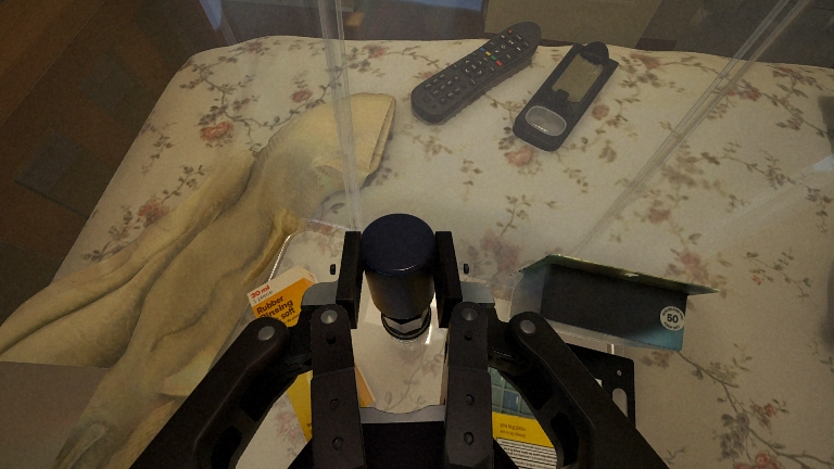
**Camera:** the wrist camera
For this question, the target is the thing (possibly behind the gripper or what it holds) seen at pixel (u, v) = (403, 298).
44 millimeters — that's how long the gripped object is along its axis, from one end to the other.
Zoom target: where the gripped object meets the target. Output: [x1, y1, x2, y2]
[340, 210, 480, 350]
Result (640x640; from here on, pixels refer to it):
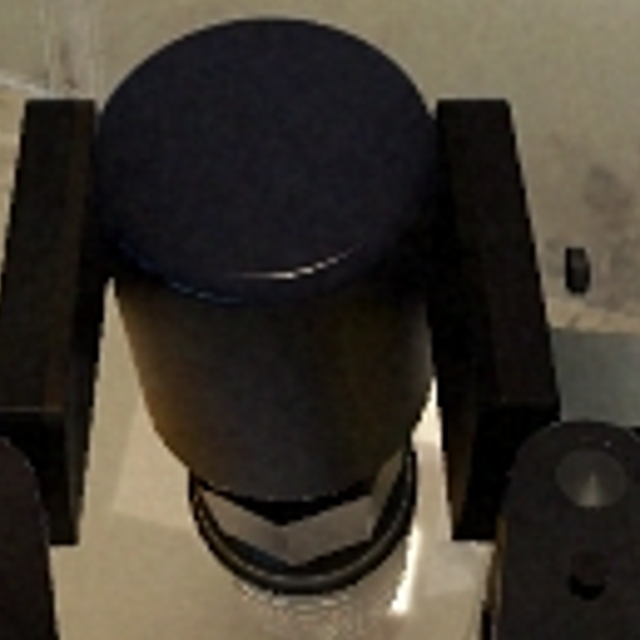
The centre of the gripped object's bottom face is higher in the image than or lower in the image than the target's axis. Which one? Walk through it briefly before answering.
Bottom at (288, 363), target at (289, 407)
Gap along the axis ≈ 9.6 mm
Pushed straight on, it lands at (292, 383)
Its miss has a component of 23.8 px toward the top of the picture
Scale that way ≈ 8.01 px/mm
Offset = 23.8 / 8.01 = 3.0 mm
Answer: Higher
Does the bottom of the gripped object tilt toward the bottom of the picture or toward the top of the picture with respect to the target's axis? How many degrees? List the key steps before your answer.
Bottom at (288, 363)
30 mm back along its center line: (270, 221)
If it were straight, that would be at (272, 284)
The difference has a component of 64.7 px toward the top of the picture
At about 9.39 px/mm, that's 64.7 / 9.39 = 6.9 mm
Its rear end leans asin(6.9 / 30) = 13° that way, so its bottom points toward the bottom of the picture
Answer: Down, 13°
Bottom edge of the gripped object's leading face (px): (283, 502)
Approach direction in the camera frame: [0.01, 0.41, 0.91]
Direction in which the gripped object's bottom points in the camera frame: [0.03, 0.61, 0.79]
